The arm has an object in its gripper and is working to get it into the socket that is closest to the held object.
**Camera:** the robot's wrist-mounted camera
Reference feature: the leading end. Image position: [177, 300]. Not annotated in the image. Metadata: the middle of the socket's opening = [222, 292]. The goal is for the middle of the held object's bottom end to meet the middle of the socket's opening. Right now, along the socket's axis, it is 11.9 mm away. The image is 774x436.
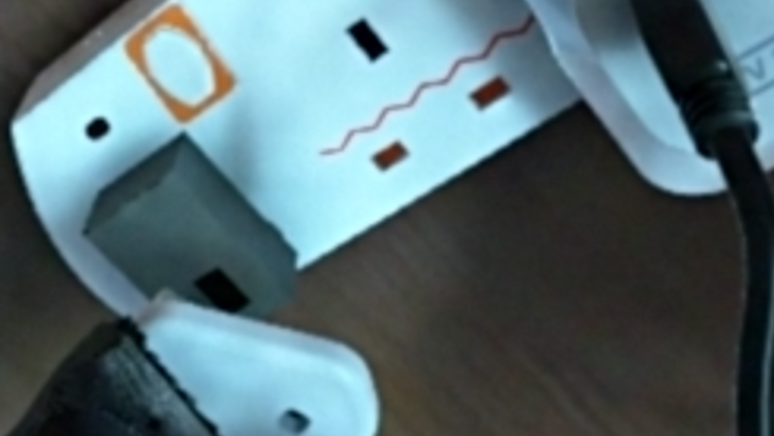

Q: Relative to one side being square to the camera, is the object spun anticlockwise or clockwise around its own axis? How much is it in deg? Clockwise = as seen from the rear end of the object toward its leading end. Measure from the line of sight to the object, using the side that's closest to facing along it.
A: 23.4° clockwise

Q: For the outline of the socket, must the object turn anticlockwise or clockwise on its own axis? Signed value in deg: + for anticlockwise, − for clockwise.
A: -14.6

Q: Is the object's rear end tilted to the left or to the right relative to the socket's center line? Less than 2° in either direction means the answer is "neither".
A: neither

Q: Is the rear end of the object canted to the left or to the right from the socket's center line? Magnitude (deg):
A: 0.5° right

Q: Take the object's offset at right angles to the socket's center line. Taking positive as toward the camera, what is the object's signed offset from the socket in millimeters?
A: +5.1 mm

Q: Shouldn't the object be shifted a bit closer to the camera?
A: No

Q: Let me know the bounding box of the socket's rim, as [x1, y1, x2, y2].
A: [191, 266, 252, 317]

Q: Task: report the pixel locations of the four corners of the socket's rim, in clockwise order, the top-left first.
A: [191, 282], [218, 266], [252, 302], [226, 317]

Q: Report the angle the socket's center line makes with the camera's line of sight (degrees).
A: 37.9

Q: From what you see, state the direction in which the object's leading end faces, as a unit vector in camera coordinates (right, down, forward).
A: [0.15, -0.57, 0.81]

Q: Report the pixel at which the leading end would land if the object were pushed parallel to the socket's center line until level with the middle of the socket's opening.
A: [186, 263]

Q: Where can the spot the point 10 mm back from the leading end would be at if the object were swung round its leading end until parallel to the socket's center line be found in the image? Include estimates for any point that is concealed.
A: [168, 333]

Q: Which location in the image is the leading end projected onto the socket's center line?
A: [214, 330]
